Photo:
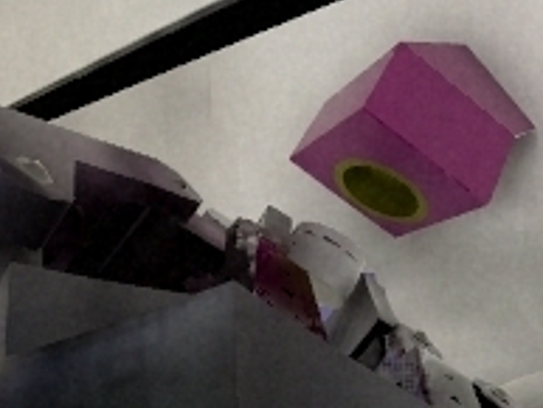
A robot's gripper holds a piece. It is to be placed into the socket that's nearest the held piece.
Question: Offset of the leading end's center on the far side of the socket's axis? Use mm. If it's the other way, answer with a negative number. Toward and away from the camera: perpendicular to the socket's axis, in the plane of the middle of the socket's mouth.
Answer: +1.3
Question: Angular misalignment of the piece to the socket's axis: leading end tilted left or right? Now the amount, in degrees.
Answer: right, 1°
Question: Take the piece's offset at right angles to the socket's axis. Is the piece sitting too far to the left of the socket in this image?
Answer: Yes
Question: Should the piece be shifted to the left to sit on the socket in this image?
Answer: No
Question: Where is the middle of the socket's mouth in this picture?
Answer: (379, 192)
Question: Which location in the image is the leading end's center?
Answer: (329, 245)
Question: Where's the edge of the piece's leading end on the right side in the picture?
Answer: (364, 263)
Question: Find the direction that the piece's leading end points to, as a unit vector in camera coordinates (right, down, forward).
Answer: [0.46, -0.64, 0.61]
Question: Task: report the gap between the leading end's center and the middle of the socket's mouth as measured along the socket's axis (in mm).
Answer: 20.2 mm
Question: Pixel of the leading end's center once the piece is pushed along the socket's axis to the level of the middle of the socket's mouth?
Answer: (362, 186)
